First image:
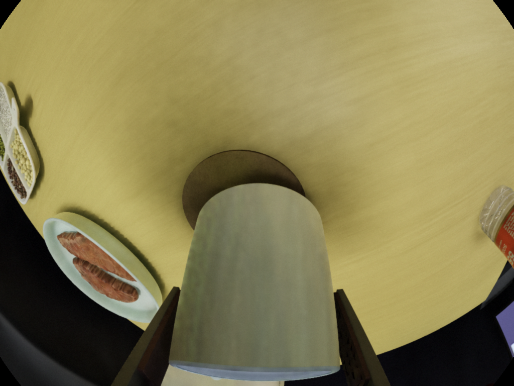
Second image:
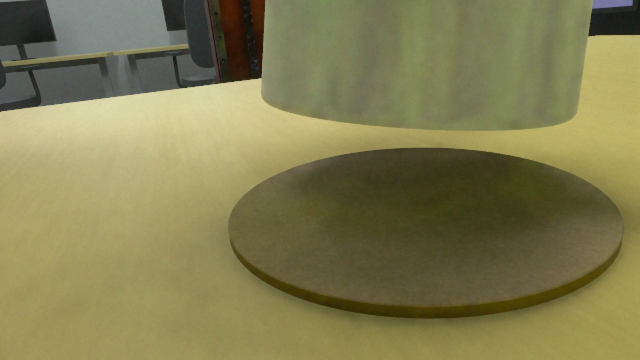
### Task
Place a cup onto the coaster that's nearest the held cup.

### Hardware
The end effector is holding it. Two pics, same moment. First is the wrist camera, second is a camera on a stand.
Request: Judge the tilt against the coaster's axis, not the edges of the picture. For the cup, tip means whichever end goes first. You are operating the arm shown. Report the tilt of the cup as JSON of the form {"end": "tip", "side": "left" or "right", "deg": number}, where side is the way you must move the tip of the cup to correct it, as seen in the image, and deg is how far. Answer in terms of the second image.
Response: {"end": "tip", "side": "right", "deg": 6}
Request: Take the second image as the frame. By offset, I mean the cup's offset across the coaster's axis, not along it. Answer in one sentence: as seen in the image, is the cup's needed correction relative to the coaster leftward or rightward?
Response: Its needed correction is leftward.
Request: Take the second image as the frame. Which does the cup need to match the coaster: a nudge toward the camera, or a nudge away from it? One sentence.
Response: It needs a nudge toward the camera.
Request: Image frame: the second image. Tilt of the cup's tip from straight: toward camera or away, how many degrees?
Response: Toward, 3°
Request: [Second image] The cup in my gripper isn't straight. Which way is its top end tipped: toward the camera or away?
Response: Away from the camera.
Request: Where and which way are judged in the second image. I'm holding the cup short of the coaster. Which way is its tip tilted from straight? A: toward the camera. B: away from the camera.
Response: A
